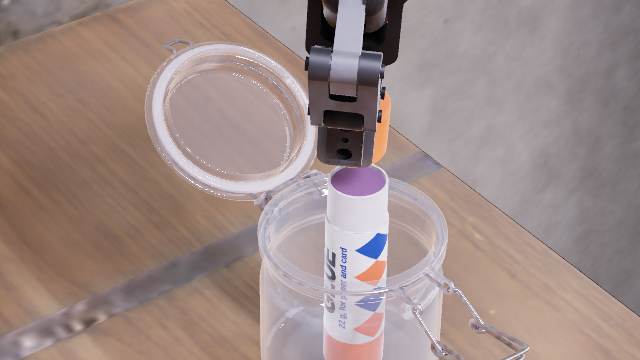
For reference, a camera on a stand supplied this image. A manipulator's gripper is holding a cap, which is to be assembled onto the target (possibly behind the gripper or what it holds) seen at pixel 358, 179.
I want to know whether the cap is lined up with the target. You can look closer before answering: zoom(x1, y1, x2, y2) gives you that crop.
zoom(270, 70, 430, 230)
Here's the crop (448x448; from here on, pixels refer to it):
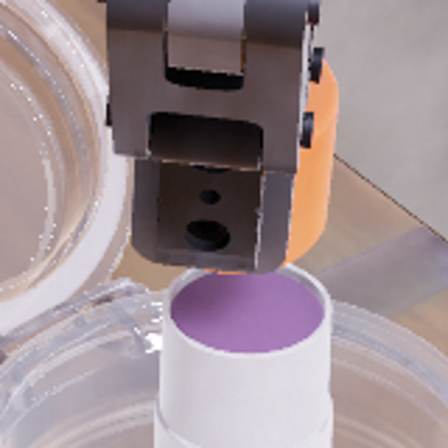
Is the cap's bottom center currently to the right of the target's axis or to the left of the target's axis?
Left
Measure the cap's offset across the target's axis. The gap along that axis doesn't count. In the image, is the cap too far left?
Yes
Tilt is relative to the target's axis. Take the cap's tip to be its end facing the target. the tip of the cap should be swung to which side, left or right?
right
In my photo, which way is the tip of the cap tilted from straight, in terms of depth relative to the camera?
Away from the camera
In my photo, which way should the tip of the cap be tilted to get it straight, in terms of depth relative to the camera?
Toward the camera
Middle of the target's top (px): (246, 305)
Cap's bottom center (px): (233, 205)
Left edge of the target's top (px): (161, 303)
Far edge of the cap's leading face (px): (236, 136)
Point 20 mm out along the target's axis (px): (249, 195)
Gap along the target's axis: 19.7 mm
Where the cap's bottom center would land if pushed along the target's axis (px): (230, 314)
